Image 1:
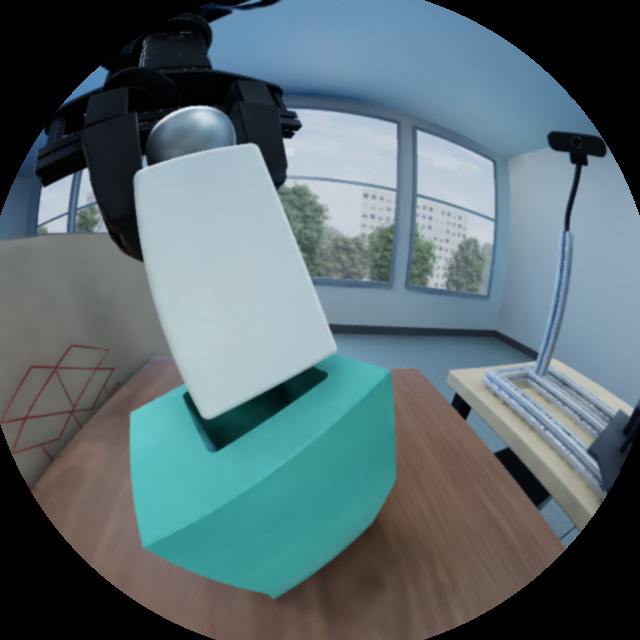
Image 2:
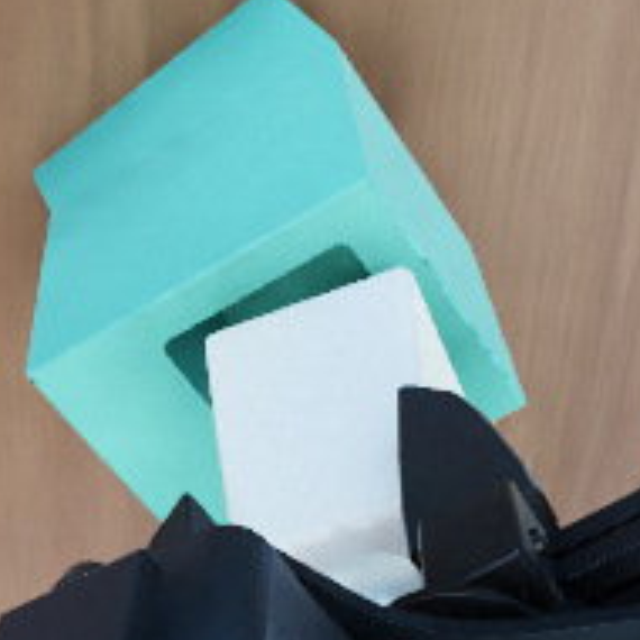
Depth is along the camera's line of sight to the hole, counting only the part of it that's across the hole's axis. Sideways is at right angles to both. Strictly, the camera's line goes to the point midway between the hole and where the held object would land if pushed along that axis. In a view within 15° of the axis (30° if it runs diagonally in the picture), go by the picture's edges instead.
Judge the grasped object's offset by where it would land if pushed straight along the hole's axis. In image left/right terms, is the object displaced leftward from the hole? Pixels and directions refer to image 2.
No
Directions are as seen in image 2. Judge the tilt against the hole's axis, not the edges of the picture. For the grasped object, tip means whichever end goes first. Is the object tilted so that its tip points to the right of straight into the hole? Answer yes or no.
yes
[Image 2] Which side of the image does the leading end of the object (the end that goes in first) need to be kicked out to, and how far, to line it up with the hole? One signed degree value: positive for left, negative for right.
2°
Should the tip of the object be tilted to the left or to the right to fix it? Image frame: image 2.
The tip should be tilted to the left.
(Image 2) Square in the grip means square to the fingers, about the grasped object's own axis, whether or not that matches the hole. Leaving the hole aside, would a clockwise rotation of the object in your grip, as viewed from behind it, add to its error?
Yes
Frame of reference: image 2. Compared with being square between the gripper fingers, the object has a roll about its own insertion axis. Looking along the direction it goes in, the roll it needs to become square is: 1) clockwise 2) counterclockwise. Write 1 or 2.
2
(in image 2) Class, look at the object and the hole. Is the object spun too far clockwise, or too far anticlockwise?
clockwise
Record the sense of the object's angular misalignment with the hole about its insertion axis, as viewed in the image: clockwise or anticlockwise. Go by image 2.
clockwise
